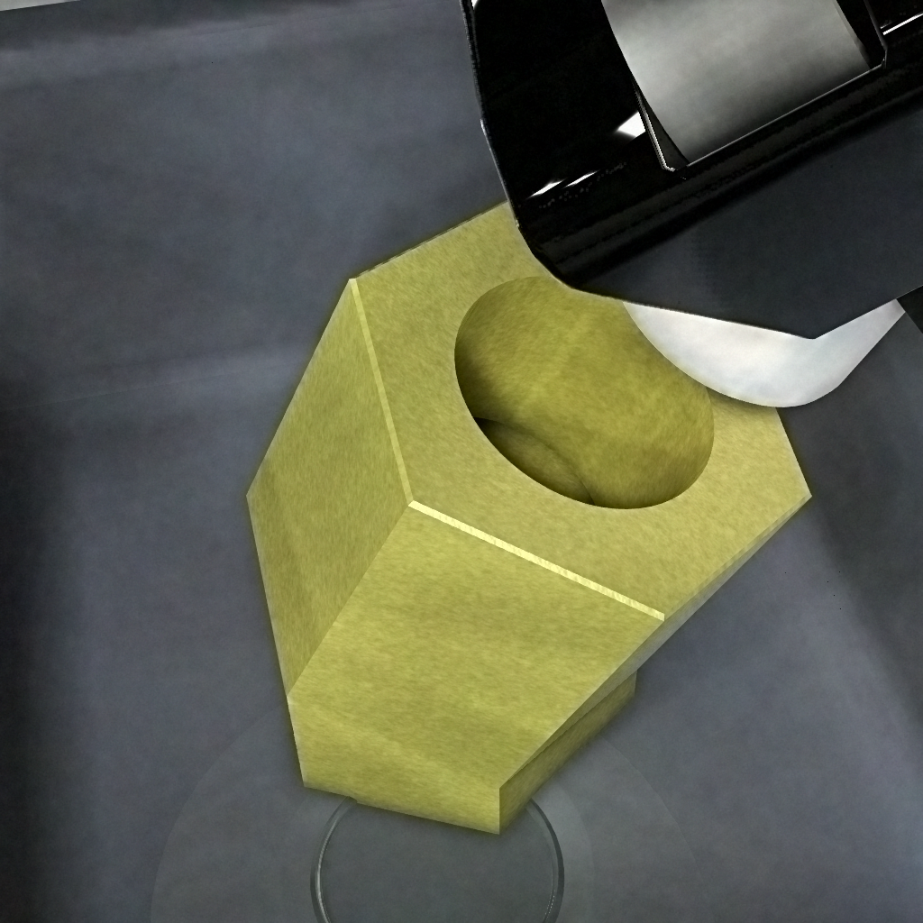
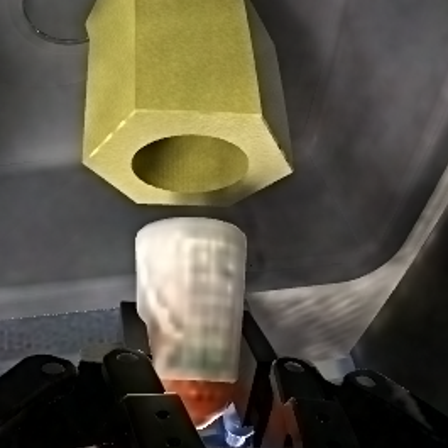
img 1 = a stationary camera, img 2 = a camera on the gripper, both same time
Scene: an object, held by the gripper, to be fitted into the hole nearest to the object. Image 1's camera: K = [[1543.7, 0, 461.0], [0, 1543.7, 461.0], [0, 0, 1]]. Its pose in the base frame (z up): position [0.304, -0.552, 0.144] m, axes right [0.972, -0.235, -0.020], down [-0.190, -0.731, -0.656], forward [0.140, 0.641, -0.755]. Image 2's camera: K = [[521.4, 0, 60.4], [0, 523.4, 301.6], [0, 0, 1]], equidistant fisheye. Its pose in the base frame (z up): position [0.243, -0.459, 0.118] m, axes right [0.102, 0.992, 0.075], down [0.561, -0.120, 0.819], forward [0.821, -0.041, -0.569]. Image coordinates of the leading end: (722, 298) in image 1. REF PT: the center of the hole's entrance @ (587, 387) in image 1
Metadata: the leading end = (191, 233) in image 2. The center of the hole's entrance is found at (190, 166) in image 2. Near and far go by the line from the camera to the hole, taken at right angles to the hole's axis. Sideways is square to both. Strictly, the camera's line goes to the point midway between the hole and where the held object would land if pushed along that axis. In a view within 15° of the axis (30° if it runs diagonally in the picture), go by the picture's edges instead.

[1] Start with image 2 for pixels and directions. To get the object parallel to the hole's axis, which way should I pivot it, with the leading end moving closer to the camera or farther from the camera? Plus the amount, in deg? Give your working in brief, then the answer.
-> If it were straight, the object would be seen about 68° from end-on
It's seen about 72° from end-on
Its tail end leans 72 - 68 = 4° farther from the camera, so its leading end points closer to the camera
Final answer: farther, 4°

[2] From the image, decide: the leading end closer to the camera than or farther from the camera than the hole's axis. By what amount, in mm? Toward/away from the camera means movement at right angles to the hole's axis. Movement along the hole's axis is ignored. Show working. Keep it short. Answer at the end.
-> Image 2: leading end at (191, 233), hole at (190, 166)
Image 1: leading end at (722, 298), hole at (587, 387)
Let g be the gap along the axis, d the offset away from image 2's camera, and s the offset to the right in image 2
s ≈ -0.1 mm
In image 2 it looks 21.0 mm out along the axis: 0.87 g + 0.48 d = 21.0
In image 1 it looks 7.1 mm across the axis (right is positive): 0.63 d - 0.77 s = 7.1
Solving: g = 18.0 mm, d = 11.1 mm
Final answer: farther, 11.1 mm

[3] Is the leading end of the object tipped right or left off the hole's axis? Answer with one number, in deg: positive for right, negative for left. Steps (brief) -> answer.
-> Leading end at (191, 233)
50 mm back along its center line: (186, 394)
If it were straight, that would be at (189, 394)
The difference has a component of 2.9 px left
At about 3.35 px/mm, that's 2.9 / 3.35 = 0.9 mm
Its tail end leans asin(0.9 / 50) = 1° that way, so its leading end points right
Final answer: +1
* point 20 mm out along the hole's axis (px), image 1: (657, 290)
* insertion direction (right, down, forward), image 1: [-0.36, 0.54, 0.76]
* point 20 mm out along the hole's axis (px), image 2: (191, 226)
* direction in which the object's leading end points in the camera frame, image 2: [0.07, -0.98, 0.17]
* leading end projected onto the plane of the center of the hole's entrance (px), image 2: (190, 182)
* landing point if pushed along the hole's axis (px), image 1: (657, 382)

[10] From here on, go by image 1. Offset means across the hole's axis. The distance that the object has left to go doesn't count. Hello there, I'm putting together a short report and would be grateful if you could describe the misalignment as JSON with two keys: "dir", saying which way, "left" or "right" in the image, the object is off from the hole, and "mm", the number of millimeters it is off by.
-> {"dir": "right", "mm": 6.9}

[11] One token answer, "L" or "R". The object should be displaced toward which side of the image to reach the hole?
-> L

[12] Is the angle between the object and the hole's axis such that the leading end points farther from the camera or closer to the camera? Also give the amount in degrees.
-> closer, 2°
